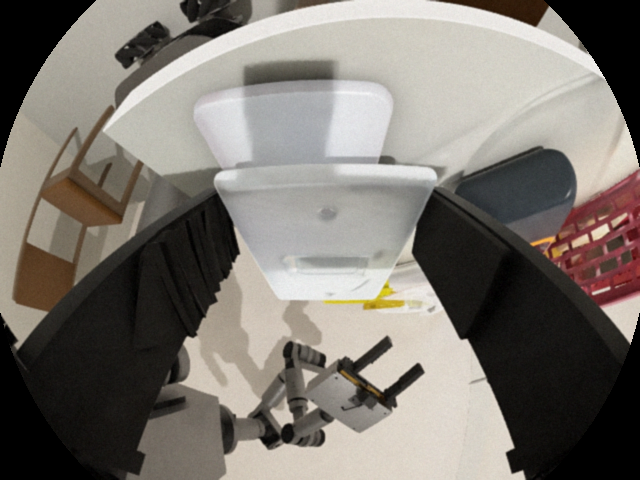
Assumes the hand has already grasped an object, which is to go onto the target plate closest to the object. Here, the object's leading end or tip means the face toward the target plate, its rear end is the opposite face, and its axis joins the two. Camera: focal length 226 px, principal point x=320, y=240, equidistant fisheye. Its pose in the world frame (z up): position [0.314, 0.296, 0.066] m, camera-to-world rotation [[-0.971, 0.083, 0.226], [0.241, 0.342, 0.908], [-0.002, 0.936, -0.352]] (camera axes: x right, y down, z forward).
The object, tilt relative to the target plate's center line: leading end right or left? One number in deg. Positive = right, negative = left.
1

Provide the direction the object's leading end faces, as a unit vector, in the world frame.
[0.05, 0.21, -0.98]

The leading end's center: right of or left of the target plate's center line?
Right

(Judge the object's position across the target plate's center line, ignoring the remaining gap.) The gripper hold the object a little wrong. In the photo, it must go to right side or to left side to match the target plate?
Left side

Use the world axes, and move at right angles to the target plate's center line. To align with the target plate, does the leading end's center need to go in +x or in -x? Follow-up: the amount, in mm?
9.5 mm +x

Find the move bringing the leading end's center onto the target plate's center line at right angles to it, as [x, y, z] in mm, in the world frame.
[9.5, -13.8, 0.0]

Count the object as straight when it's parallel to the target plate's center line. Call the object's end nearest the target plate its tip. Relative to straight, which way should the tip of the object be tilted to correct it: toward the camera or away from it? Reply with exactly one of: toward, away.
toward

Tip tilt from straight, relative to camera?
13° away from the camera.

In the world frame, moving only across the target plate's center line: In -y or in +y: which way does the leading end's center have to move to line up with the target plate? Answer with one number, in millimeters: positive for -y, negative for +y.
13.8

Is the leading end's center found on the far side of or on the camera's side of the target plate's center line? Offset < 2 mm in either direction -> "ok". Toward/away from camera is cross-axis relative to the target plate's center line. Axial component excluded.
Far side
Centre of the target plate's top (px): x=301, y=193
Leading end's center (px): x=326, y=255
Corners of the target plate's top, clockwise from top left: x=184, y=109, x=398, y=94, x=355, y=236, x=263, y=237
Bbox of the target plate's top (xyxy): [184, 94, 398, 237]
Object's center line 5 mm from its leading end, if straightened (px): x=327, y=265
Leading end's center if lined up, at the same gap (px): x=299, y=248
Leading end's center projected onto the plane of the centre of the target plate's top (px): x=326, y=204
